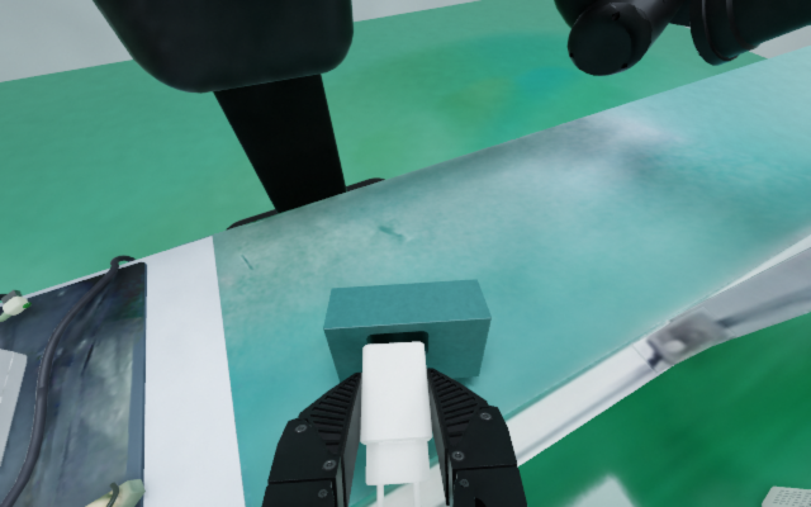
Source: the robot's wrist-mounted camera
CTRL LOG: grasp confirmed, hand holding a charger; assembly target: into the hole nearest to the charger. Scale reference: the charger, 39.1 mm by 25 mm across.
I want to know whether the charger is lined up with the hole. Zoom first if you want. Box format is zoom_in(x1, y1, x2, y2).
zoom_in(320, 267, 560, 507)
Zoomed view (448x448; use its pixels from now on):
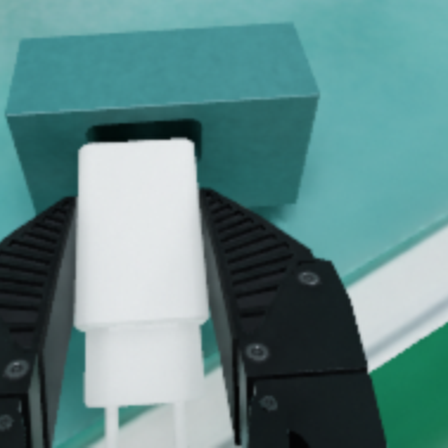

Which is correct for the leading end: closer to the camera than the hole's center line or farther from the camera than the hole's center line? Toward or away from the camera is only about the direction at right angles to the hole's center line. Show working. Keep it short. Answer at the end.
Leading end at [137, 151], hole at [145, 145]
Gap along the axis ≈ 4.3 mm
Pushed straight in, it lands at [136, 141]
Its miss has a component of 5.0 px closer to the camera
Scale that way ≈ 1.7 px/mm
Offset = 5.0 / 1.7 = 2.9 mm
=> Closer

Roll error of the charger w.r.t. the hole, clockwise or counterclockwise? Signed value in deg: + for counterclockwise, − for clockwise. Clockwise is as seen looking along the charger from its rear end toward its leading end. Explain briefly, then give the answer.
Across its leading end, its midline runs from [81, 154] to [191, 148]
Matched to the hole, that would run from [82, 154] to [191, 148]
So it's rolled about 1° clockwise
=> -1

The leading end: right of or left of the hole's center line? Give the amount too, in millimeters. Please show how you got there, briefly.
Leading end at [137, 151], hole at [145, 145]
Gap along the axis ≈ 4.3 mm
Pushed straight in, it lands at [136, 141]
Its miss has a component of 8.7 px left
Scale that way ≈ 2.76 px/mm
Offset = 8.7 / 2.76 = 3.2 mm
=> 3.2 mm left

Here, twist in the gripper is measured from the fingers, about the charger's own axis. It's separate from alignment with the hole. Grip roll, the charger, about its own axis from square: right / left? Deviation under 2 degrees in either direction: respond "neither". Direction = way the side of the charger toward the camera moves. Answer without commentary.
neither

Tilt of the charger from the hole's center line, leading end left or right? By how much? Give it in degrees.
0 degrees

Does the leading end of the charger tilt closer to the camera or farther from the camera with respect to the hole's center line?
Closer

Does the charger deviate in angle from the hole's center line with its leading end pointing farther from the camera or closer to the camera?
Closer
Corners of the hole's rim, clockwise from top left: [84, 125], [202, 117], [201, 164], [92, 171]
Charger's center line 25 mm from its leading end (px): [139, 227]
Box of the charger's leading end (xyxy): [77, 136, 193, 164]
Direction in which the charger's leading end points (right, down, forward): [-0.06, -0.81, 0.58]
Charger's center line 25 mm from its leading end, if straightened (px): [138, 218]
